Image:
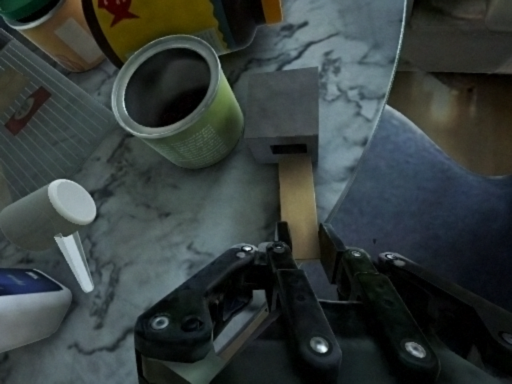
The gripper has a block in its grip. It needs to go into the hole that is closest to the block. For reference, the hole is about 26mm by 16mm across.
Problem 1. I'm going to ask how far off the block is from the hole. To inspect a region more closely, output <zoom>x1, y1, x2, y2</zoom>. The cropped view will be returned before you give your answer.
<zoom>190, 110, 390, 310</zoom>
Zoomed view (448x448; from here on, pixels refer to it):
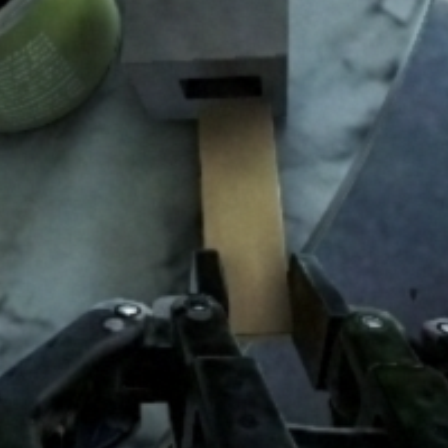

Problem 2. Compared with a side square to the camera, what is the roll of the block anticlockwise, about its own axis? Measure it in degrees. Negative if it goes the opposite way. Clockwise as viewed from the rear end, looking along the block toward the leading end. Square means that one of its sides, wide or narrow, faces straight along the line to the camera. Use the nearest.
0

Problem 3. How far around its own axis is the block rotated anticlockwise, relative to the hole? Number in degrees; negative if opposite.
-3

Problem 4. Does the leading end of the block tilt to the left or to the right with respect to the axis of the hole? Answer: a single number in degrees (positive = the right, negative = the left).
-5

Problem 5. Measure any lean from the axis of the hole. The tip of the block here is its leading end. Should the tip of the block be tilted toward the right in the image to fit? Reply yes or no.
yes

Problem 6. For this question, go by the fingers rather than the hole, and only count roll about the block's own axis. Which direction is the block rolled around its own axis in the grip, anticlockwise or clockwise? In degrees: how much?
11 degrees anticlockwise

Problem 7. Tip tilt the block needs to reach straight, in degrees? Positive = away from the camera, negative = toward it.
-7°

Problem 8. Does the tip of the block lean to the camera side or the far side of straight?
It leans to the far side, by 7°.

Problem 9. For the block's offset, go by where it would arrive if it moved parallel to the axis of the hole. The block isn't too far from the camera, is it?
Yes, it is.

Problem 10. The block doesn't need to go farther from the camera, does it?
No, it doesn't.

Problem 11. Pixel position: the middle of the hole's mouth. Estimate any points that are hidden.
(221, 88)

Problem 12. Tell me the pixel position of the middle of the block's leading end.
(234, 116)

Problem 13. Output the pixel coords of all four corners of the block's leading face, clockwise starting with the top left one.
(197, 109), (270, 102), (269, 123), (201, 129)

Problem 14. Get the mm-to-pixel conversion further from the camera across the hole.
1.3

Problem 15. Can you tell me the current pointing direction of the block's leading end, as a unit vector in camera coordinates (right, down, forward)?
[0.00, -0.92, 0.39]

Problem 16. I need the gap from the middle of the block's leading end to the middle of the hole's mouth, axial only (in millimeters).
3.9

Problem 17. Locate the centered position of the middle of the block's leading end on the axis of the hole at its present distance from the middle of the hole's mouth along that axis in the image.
(220, 99)

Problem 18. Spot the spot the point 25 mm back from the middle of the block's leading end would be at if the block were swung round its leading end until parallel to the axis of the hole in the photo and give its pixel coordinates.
(232, 185)

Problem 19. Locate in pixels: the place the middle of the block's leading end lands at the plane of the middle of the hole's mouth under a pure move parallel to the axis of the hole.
(234, 105)
